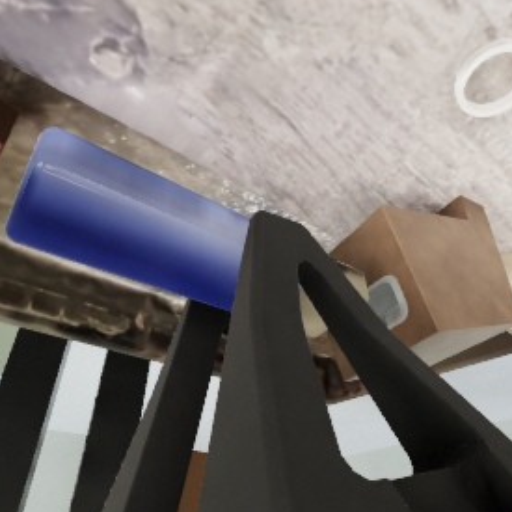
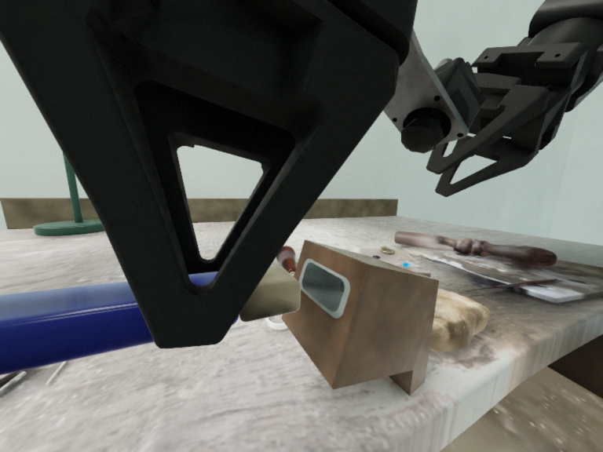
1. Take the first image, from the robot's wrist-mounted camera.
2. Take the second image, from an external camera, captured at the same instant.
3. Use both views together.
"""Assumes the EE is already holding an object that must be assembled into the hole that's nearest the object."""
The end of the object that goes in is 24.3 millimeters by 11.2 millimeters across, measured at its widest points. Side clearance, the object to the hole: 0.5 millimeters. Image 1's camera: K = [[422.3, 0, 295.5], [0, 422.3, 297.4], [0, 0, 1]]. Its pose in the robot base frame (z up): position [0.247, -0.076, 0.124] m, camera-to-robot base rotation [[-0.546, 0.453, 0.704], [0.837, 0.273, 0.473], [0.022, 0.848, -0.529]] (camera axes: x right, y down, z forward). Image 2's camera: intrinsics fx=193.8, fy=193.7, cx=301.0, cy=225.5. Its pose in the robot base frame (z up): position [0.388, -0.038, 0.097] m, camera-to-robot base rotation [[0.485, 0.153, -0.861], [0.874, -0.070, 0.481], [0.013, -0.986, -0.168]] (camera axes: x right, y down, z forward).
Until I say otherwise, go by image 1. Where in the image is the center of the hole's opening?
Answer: (366,315)
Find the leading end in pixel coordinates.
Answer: (339,306)
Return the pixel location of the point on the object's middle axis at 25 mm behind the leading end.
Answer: (269,277)
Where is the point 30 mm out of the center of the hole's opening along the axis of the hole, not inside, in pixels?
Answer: (287,320)
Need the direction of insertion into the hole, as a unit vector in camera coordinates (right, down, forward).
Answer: [0.79, -0.01, 0.62]
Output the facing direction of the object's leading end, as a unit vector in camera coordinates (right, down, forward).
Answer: [0.77, 0.30, 0.57]
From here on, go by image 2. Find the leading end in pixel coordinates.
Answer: (290,285)
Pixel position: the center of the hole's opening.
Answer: (320,284)
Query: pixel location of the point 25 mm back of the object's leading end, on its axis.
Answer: (217,296)
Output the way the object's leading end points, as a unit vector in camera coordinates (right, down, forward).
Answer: [0.92, -0.02, 0.38]
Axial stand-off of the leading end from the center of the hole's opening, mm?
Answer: 11.9 mm
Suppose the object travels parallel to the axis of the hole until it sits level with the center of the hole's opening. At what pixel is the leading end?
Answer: (315,288)
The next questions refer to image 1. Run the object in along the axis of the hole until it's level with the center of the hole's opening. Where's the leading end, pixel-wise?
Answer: (368,305)
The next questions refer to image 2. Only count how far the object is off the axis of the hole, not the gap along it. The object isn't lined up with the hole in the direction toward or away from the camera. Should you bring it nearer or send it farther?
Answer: Nearer
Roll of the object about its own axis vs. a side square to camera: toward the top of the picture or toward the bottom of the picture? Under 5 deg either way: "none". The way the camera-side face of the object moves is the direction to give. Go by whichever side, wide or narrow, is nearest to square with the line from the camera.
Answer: down
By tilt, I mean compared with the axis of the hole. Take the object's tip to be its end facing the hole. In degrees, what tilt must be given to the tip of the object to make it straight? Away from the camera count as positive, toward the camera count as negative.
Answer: +12°
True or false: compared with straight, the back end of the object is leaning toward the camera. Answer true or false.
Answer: false
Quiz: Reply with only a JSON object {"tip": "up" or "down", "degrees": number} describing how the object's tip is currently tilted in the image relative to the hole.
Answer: {"tip": "up", "degrees": 13}
